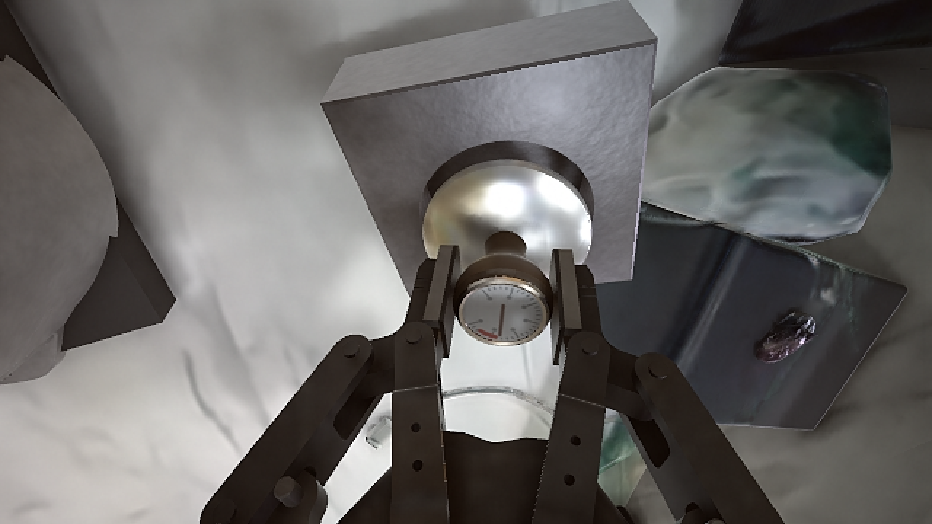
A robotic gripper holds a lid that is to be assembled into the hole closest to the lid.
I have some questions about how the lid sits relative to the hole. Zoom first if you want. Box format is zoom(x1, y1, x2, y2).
zoom(350, 100, 640, 390)
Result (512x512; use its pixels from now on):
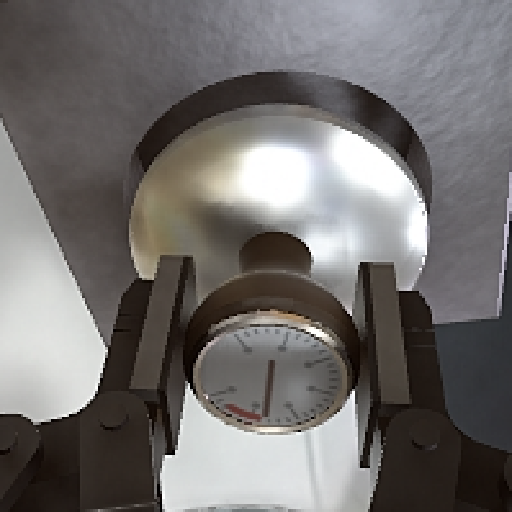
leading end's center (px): (276, 241)
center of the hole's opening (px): (275, 207)
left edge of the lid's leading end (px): (132, 244)
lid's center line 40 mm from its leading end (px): (271, 352)
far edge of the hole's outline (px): (281, 310)
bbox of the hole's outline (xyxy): [123, 70, 432, 310]
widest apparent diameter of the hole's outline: 310 px
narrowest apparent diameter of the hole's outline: 238 px
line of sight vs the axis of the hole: 40 degrees
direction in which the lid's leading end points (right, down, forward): [0.10, -0.62, 0.78]
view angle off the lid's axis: 35 degrees
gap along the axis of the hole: 8.0 mm
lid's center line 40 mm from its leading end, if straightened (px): (282, 369)
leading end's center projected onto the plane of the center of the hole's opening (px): (275, 219)
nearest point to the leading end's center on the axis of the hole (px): (277, 229)
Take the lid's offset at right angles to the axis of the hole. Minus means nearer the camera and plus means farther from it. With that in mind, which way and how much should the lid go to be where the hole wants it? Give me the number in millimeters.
-3.9 mm
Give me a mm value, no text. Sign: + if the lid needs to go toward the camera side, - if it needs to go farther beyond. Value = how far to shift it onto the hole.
3.9
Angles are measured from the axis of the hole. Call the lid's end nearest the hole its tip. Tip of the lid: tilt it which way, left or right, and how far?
3° to the left
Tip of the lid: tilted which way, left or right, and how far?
3° to the right
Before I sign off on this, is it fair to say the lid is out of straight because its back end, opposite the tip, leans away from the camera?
No
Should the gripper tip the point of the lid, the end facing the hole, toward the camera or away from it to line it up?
Toward the camera
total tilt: 8 degrees
